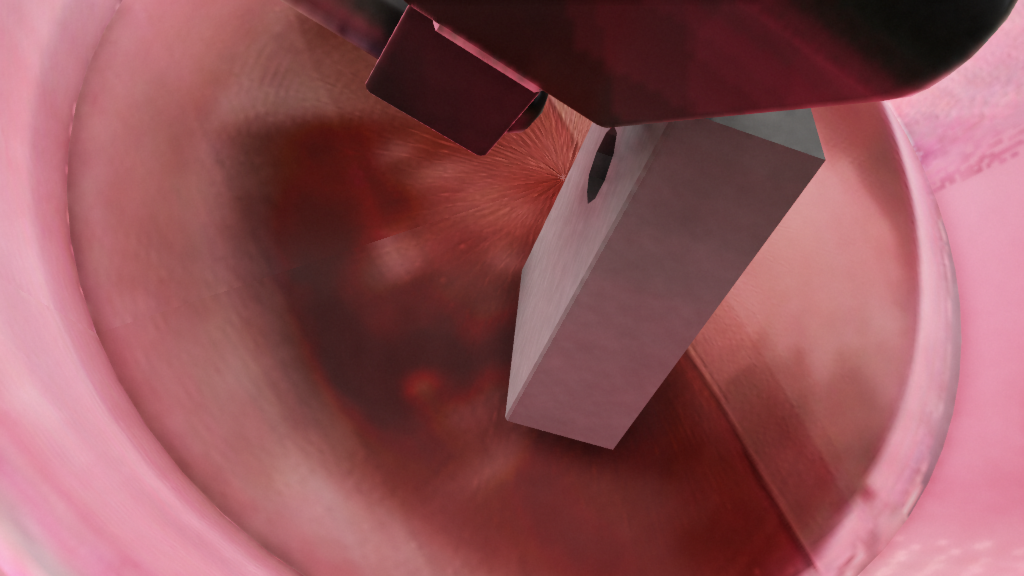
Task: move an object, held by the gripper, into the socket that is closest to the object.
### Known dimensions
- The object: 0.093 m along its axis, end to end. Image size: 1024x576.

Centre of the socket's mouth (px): (600, 164)
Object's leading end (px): (542, 112)
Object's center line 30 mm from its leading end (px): (380, 11)
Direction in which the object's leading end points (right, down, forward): [0.85, 0.47, 0.24]
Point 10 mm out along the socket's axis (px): (546, 147)
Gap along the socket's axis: 13.4 mm
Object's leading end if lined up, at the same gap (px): (528, 140)
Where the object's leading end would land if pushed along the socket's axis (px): (618, 137)
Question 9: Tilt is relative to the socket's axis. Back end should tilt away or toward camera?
away
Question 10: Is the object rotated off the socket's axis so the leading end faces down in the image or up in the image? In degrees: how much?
Down, 13 degrees
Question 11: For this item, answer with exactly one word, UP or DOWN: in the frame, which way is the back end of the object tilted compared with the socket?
UP
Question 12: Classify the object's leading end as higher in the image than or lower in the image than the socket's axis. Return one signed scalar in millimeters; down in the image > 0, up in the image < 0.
-5.3
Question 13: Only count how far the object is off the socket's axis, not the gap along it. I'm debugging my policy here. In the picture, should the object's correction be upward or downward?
Downward
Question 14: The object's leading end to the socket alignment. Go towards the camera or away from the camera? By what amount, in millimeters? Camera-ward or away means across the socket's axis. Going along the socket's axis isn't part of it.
Away, 6.0 mm
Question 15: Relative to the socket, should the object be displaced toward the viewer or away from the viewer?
Away from the viewer
